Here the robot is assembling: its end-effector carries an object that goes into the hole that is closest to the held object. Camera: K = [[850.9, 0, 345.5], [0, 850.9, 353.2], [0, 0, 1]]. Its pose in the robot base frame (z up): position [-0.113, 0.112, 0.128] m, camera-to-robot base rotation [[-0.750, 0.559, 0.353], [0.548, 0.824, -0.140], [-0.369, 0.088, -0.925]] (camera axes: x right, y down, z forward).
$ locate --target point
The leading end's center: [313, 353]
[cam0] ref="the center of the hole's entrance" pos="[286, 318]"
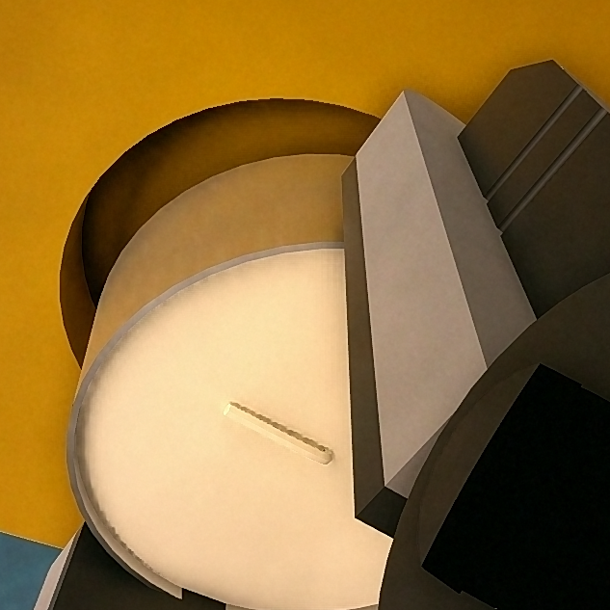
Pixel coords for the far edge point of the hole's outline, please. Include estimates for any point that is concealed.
[286, 482]
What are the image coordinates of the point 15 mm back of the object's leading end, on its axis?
[327, 466]
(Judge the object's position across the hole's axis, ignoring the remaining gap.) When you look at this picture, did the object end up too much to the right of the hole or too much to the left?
right
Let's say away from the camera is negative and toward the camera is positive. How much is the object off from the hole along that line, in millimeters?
-1.7 mm
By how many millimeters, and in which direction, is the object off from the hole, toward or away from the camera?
1.7 mm away from the camera
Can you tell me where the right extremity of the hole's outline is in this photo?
[506, 322]
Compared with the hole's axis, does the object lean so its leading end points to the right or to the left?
left
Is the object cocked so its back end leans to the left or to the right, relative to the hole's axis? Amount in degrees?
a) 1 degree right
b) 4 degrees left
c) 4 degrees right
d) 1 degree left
c
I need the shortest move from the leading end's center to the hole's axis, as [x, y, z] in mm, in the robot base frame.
[0.6, -2.3, 1.8]
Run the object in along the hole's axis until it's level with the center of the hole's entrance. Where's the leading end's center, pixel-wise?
[313, 334]
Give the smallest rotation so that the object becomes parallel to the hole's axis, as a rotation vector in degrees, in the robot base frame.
[3, 2, -2]
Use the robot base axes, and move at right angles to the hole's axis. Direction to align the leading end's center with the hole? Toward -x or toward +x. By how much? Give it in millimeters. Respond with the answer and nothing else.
+x, 0.6 mm
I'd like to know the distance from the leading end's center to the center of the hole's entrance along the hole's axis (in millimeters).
3.1 mm
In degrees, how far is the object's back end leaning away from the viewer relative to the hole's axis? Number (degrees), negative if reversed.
0
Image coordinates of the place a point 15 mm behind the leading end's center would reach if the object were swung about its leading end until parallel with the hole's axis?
[314, 466]
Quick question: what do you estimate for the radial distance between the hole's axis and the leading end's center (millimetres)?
3.0 mm
